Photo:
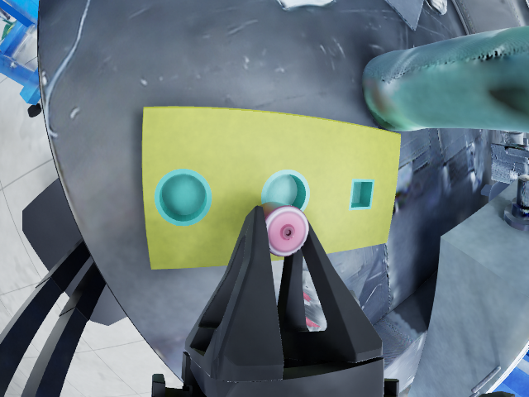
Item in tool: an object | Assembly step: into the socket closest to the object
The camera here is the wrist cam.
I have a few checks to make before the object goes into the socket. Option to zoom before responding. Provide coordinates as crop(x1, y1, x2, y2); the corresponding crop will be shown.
crop(200, 130, 330, 260)
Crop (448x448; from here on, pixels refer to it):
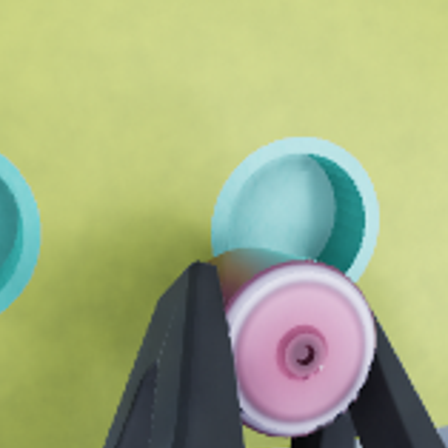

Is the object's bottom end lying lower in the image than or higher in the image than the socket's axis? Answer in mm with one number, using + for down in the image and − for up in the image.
12.7

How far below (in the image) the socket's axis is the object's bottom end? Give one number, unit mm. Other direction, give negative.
12.7

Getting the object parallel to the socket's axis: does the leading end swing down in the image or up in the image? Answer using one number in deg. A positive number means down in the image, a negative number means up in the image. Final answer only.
-7

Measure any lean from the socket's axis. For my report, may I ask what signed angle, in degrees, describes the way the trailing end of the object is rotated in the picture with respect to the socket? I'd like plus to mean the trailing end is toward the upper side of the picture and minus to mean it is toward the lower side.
+7°

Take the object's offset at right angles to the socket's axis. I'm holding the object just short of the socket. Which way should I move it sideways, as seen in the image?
Right.

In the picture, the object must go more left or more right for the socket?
More right

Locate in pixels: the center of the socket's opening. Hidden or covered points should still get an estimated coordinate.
[298, 228]

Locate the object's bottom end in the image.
[247, 326]

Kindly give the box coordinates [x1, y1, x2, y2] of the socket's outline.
[226, 153, 365, 300]

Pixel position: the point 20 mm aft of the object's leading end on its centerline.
[302, 353]

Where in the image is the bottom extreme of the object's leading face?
[250, 402]

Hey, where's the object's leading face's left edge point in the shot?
[171, 335]

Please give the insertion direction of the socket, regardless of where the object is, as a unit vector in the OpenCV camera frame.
[-0.31, -0.21, 0.93]

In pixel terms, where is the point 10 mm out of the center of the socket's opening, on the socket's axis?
[322, 240]

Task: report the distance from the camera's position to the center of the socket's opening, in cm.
14.2 cm

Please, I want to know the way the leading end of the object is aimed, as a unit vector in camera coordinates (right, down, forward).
[-0.34, -0.09, 0.93]

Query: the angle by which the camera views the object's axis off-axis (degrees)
25°

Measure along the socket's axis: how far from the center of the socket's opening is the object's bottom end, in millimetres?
11.9 mm

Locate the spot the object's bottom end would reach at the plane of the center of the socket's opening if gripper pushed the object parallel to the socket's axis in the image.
[224, 304]

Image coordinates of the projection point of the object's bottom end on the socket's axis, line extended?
[327, 243]
